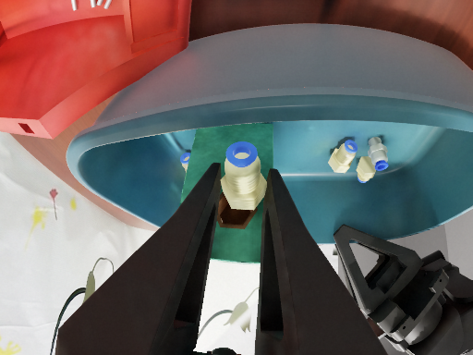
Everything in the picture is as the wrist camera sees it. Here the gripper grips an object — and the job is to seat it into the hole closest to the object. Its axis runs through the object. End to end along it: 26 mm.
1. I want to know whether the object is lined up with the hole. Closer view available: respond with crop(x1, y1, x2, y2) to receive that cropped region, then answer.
crop(190, 140, 310, 260)
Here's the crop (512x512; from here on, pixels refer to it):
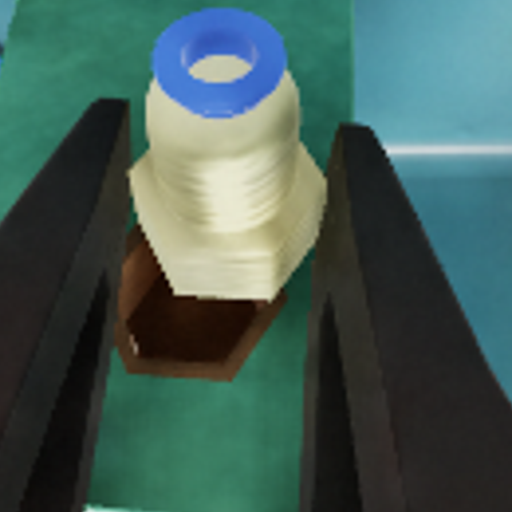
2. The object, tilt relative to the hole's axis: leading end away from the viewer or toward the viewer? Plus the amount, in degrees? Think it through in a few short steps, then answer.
If it were straight, the object would be seen about 22° from end-on
It's seen about 33° from end-on
Its tail end leans 33 - 22 = 11° away from the viewer, so its leading end points toward the viewer
Final answer: Toward, 11°
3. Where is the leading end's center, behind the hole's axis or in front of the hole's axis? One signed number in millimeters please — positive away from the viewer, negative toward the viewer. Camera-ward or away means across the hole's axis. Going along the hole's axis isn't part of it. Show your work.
Leading end at x=230, y=229, hole at x=187, y=291
Gap along the axis ≈ 20.2 mm
Pushed straight in, it lands at x=236, y=291
Its miss has a component of 7.9 px toward the viewer
Scale that way ≈ 7.67 px/mm
Offset = 7.9 / 7.67 = 1.0 mm
Final answer: -1.0
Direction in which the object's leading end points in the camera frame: [0.07, 0.60, 0.80]
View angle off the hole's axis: 19°
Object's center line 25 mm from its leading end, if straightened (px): x=218, y=104
